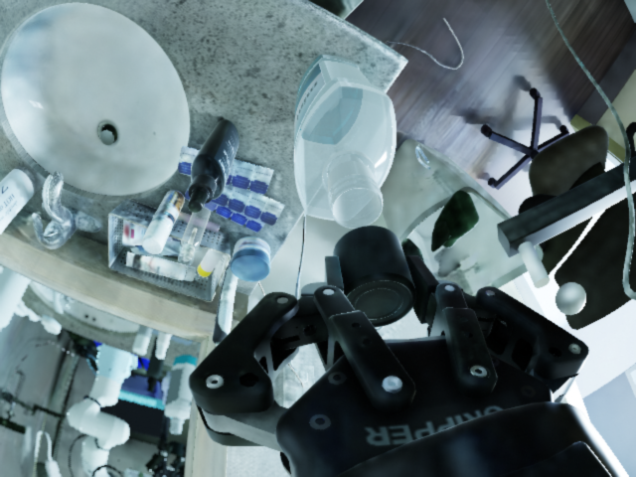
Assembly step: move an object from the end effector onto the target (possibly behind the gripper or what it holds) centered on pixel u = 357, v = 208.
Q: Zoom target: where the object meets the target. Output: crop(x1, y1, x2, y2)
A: crop(280, 160, 480, 360)
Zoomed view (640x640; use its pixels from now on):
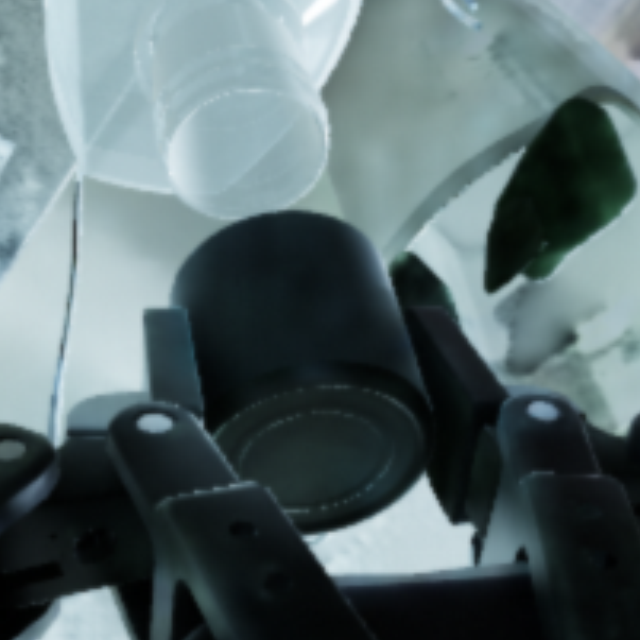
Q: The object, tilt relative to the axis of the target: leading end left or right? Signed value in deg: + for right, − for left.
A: 1.0
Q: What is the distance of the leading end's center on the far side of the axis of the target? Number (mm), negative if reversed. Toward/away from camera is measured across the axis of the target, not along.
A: 10.9
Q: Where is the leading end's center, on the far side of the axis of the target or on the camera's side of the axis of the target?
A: far side
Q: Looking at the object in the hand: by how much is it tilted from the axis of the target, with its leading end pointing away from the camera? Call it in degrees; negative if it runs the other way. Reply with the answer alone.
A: 5.7
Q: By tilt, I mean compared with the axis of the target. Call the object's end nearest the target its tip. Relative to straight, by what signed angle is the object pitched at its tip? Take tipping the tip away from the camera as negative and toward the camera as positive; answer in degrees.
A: -5.7°
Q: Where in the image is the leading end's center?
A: (279, 298)
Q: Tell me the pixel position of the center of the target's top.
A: (246, 156)
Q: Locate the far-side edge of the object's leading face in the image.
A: (296, 373)
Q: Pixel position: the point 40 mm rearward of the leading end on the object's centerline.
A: (311, 461)
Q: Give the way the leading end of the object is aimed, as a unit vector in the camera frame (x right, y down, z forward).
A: [-0.01, -0.61, 0.79]
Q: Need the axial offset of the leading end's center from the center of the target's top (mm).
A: 30.0 mm
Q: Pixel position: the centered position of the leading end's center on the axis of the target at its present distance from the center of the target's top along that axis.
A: (272, 257)
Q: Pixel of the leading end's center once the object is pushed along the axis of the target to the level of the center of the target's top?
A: (254, 196)
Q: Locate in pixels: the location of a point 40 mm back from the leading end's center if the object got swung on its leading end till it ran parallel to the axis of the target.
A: (319, 474)
